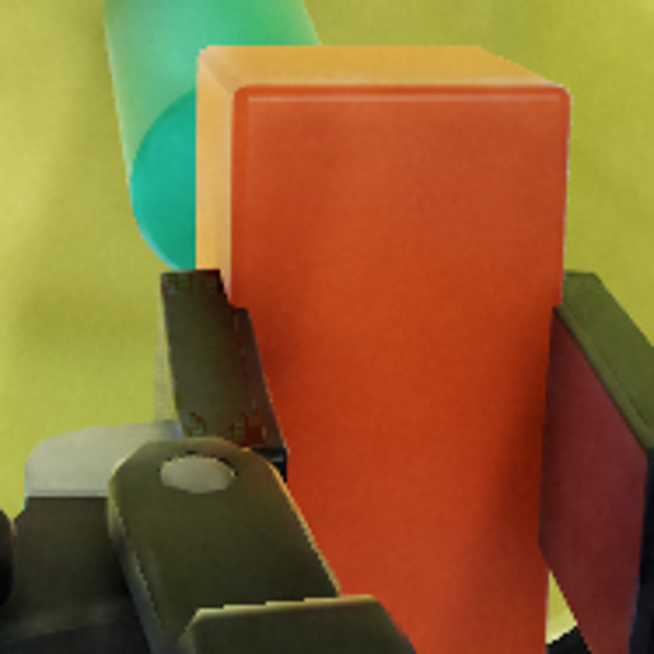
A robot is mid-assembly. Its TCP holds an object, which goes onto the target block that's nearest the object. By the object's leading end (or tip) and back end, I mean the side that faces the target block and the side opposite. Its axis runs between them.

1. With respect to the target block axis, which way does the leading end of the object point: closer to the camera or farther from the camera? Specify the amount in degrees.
14° farther
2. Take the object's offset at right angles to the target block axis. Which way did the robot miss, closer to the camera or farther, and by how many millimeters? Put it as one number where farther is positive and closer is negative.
+3.1 mm
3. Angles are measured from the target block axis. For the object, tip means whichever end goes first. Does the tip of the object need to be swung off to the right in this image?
Yes.
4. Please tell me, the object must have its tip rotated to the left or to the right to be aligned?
To the right.
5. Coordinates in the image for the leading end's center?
(333, 335)
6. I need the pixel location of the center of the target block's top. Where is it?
(251, 188)
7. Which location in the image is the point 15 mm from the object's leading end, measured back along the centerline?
(360, 378)
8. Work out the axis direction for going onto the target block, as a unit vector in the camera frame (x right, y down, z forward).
[-0.03, -0.40, 0.92]
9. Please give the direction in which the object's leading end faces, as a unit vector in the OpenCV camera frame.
[-0.02, -0.15, 0.99]
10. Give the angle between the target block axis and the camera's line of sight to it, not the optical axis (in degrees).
27
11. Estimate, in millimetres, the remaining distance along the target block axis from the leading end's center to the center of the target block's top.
31.3 mm
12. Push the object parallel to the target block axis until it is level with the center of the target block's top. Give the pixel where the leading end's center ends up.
(289, 200)
